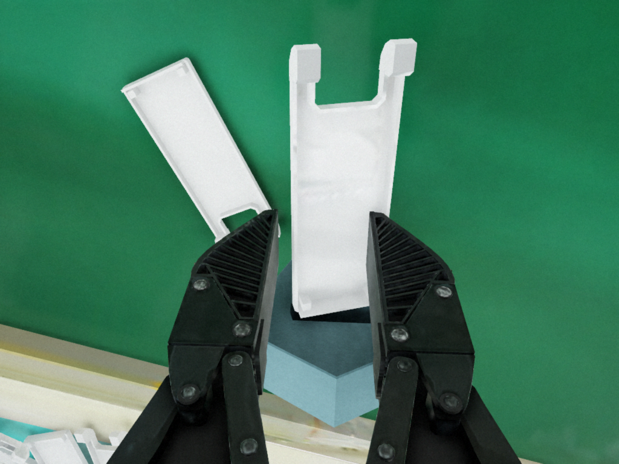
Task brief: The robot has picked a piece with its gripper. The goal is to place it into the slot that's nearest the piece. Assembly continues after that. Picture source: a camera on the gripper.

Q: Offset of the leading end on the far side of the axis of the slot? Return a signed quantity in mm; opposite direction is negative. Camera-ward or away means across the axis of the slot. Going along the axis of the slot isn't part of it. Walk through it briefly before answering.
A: Leading end at (337,303), slot at (337,312)
Gap along the axis ≈ 3.3 mm
Pushed straight in, it lands at (337,309)
Its miss has a component of 2.7 px further from the camera
Scale that way ≈ 1.62 px/mm
Offset = 2.7 / 1.62 = 1.7 mm
Final answer: 1.7
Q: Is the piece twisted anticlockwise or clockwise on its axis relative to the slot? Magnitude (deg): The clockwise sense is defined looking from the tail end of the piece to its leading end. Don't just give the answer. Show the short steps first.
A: Across its leading end, its midline runs from (294,311) to (379,296)
Matched to the slot, that would run from (293,301) to (382,305)
So it's rolled about 18° anticlockwise
Final answer: Anticlockwise, 18°
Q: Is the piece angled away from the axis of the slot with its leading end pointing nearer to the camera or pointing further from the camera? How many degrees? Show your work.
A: If it were straight, the piece would be seen about 48° from end-on
It's seen about 48° from end-on
Its tail end leans 48 - 48 = 0°
Final answer: 0°
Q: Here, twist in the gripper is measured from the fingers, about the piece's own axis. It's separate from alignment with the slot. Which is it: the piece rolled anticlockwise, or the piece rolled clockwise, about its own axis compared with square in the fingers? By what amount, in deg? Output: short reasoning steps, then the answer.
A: Across its leading end, its midline runs from (294,311) to (379,296)
Square in the fingers, that would run from (293,302) to (382,305)
So it's rolled about 17° anticlockwise
Final answer: Anticlockwise, 17°
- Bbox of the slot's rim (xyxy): [289, 300, 384, 323]
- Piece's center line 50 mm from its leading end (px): (343,201)
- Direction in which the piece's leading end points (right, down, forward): [-0.01, 0.83, 0.55]
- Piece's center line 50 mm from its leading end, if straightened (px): (342,201)
